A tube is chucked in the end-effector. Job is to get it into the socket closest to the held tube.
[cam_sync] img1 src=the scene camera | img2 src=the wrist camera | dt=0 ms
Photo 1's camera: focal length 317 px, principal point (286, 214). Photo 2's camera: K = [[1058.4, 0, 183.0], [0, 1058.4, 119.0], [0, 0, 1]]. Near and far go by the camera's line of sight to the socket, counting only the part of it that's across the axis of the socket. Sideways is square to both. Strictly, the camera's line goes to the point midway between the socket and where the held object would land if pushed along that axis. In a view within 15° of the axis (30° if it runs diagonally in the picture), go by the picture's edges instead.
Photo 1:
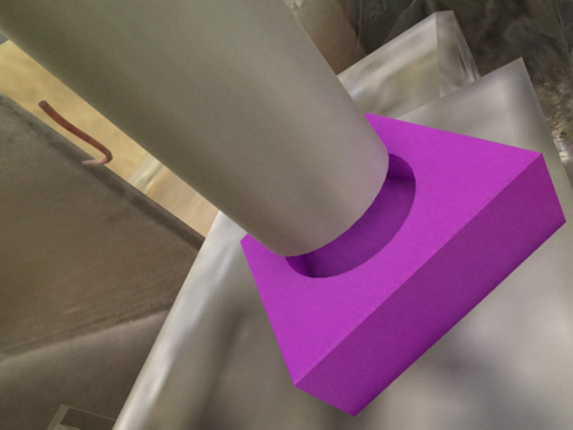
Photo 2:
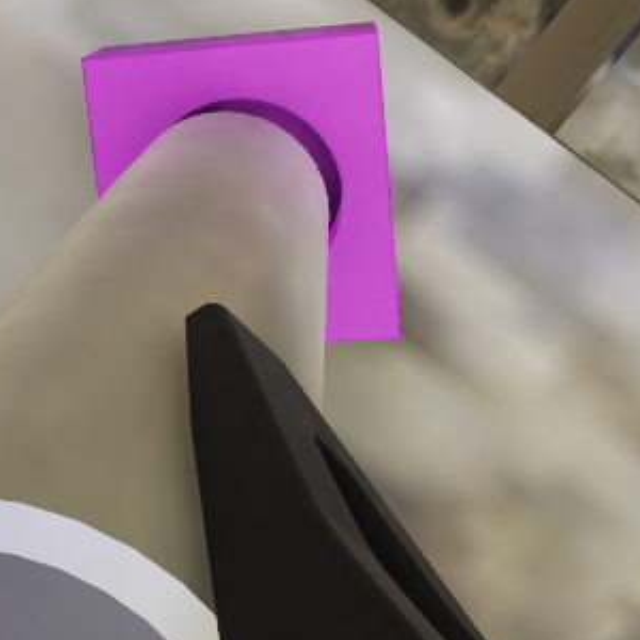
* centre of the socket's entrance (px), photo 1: (340, 210)
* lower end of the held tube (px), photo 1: (317, 191)
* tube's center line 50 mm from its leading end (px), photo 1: (184, 48)
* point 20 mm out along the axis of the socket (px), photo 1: (300, 166)
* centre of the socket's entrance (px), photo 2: (241, 197)
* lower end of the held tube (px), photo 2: (226, 212)
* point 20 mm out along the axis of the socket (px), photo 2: (233, 219)
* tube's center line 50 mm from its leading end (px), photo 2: (197, 281)
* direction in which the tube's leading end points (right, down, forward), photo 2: [0.14, -0.16, 0.98]
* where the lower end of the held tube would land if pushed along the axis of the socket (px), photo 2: (229, 202)
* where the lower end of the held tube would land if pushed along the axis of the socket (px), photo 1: (334, 208)
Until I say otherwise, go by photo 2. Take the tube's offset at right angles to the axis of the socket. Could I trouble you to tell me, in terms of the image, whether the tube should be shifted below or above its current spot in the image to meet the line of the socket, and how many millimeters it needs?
Above, 1 mm
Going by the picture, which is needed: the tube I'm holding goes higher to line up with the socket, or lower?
higher
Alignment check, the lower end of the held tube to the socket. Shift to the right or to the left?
right
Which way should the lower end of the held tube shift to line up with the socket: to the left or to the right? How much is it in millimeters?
right, 3 mm
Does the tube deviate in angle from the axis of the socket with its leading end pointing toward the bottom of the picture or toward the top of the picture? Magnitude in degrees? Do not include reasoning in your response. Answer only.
0°
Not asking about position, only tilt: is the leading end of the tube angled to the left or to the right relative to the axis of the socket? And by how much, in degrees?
0°
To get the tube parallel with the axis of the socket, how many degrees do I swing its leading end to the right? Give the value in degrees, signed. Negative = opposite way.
0
